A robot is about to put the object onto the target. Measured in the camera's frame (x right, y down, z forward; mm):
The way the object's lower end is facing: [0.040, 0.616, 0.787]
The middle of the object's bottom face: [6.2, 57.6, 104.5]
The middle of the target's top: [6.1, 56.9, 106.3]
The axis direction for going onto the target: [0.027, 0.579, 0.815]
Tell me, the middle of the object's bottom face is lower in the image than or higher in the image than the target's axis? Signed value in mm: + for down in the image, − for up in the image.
1.6

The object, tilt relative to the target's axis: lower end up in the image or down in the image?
down

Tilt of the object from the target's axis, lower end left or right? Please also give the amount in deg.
right, 1 degree
